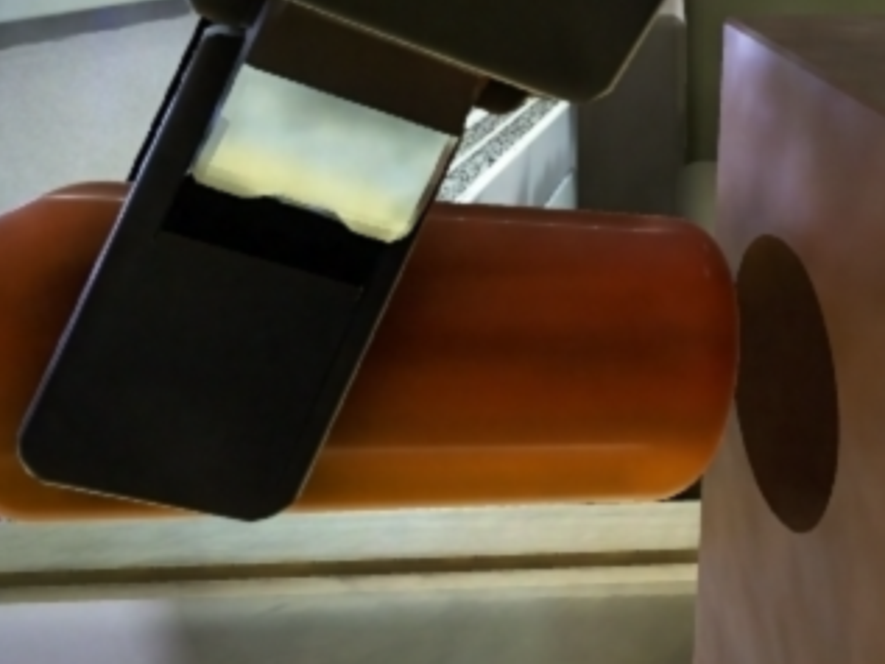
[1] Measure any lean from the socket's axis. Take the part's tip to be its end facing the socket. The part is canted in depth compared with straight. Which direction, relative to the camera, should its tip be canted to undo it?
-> Toward the camera
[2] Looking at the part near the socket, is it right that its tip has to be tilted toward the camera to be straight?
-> Yes
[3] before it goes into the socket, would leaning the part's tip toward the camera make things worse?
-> no
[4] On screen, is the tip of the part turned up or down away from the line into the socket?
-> down
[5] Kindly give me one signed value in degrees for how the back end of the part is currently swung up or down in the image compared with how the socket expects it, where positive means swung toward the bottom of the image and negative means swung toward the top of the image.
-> -8.8°
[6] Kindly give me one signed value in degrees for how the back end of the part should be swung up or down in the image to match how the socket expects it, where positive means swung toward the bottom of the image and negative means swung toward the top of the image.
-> +8.8°
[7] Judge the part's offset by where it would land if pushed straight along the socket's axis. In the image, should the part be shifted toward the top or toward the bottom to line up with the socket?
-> Toward the bottom
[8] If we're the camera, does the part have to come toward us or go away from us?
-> toward us
